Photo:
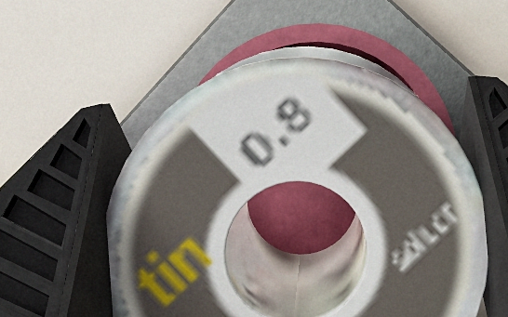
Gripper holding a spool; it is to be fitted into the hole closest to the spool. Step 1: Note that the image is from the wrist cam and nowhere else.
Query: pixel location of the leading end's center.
x=302, y=197
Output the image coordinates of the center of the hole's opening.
x=313, y=168
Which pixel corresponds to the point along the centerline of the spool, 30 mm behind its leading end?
x=299, y=251
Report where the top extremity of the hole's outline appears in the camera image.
x=313, y=40
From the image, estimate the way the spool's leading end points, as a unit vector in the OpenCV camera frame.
[-0.01, -0.01, 1.00]
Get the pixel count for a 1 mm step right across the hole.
4.3
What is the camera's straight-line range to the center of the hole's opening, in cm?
16.9 cm
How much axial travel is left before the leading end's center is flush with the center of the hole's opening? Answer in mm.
Unclear when looking along the axis: roughly 16 to 34 mm. A look from the side would help.
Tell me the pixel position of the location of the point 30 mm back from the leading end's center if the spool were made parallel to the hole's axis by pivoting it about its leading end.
x=286, y=244
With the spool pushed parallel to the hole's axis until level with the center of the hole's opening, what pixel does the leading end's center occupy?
x=312, y=167
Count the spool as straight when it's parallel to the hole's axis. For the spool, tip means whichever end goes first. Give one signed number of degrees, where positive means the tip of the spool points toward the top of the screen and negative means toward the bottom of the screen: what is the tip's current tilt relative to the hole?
2
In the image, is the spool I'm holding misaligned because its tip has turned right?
No
